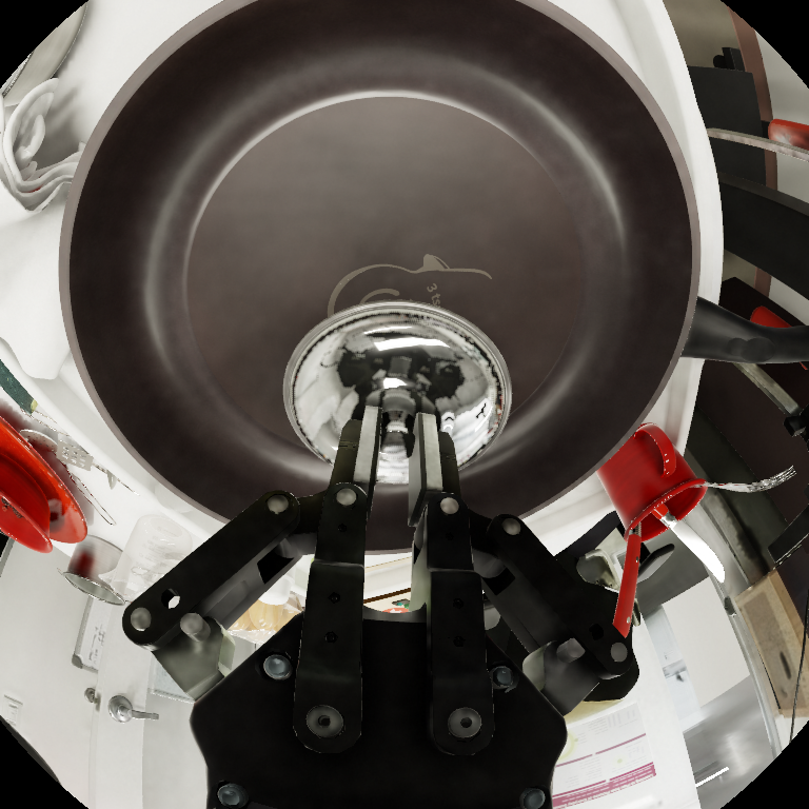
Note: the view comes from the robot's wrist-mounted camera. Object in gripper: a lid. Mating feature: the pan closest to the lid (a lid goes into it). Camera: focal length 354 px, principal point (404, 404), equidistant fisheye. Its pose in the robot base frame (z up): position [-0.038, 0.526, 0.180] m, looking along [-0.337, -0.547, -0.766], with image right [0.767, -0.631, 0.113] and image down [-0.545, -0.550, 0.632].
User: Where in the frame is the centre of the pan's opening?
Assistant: (403, 370)
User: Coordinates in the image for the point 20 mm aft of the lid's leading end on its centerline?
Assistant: (394, 441)
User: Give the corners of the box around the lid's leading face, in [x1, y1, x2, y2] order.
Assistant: [284, 298, 510, 481]
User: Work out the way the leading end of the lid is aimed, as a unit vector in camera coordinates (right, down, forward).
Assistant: [0.02, -0.62, 0.78]
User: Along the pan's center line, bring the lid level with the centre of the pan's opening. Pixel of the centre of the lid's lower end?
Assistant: (395, 397)
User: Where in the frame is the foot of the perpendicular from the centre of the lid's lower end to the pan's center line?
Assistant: (405, 380)
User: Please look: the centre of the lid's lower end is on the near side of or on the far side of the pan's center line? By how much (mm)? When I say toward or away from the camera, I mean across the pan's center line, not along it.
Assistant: far side, 13.0 mm
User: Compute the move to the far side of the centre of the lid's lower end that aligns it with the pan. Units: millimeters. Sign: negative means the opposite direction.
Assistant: -13.0
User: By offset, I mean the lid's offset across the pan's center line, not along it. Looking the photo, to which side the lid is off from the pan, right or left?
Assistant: Left
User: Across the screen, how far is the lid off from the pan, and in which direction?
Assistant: 5.2 mm to the left
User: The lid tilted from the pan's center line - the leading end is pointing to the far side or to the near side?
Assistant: far side
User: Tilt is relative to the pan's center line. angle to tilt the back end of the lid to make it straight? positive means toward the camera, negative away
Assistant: -2°
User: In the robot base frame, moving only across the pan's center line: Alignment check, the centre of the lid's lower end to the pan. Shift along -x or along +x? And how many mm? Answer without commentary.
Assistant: +x, 11.3 mm
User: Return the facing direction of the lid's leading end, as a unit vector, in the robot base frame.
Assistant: [0.09, -0.10, -0.99]
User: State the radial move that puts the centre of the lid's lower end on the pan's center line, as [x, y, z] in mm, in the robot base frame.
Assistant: [11.3, 8.3, 0.0]
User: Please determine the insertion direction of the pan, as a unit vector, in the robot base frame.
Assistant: [0.00, 0.00, -1.00]
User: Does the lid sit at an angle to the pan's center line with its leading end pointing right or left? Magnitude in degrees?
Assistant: right, 7°
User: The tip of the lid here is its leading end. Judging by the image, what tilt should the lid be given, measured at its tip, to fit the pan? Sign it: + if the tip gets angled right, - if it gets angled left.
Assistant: -7°
